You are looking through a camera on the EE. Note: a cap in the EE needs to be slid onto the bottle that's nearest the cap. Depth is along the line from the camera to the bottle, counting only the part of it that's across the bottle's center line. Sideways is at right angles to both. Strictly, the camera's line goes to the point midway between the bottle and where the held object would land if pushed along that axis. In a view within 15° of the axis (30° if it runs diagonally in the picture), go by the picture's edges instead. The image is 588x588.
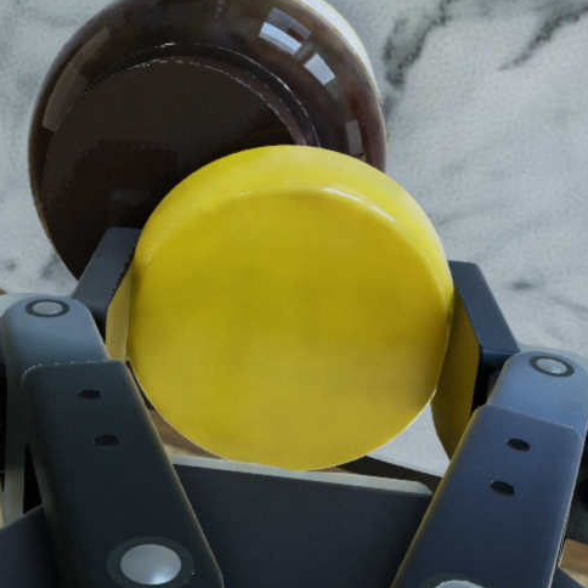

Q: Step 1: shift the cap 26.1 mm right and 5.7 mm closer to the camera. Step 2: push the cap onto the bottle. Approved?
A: Not yet. That move goes the wrong way. Tilt the cap's back end 7 degrees left and 8 degrees closer to the camera, pivoting on its leading end. Shift the cap 26.1 mm left and 5.7 mm closer to the camera. Then slide it straight on.
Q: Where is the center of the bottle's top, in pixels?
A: x=172, y=197
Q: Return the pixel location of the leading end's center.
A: x=288, y=295
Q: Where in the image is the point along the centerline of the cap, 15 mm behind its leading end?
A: x=286, y=338
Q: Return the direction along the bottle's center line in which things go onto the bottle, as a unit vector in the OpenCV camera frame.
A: [0.11, -0.17, 0.98]
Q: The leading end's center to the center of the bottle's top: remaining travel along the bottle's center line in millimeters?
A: 5.1 mm
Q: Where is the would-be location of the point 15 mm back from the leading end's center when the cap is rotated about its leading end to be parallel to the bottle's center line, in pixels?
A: x=282, y=324
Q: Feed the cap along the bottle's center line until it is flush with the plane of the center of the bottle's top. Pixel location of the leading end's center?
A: x=289, y=286
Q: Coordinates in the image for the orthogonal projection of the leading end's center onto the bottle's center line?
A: x=167, y=203
